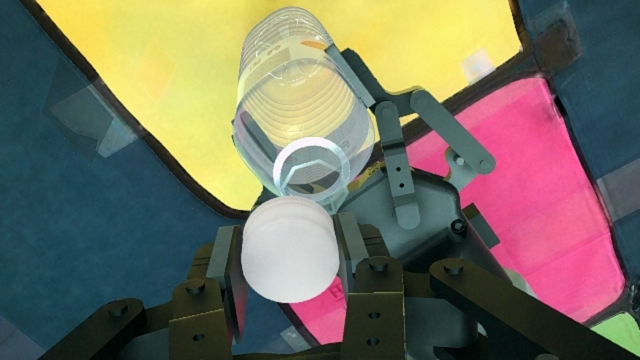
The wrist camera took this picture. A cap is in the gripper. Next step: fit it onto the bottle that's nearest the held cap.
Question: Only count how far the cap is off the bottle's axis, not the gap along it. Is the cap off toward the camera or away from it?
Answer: away
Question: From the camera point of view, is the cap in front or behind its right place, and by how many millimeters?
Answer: Behind, 2 mm
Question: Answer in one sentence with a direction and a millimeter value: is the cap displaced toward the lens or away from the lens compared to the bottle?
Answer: It is displaced 2 mm away from the lens.
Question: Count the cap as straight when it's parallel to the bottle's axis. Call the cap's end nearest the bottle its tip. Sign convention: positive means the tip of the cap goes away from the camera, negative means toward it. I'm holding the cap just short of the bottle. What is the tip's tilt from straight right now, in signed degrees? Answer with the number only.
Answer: 4.4
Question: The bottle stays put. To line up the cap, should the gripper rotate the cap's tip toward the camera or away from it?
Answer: Rotate the tip 4.4° toward the camera.
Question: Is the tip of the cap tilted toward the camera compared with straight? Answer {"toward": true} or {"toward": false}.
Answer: {"toward": false}
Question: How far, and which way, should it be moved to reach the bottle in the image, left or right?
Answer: 12 mm right
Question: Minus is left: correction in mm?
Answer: 12 mm
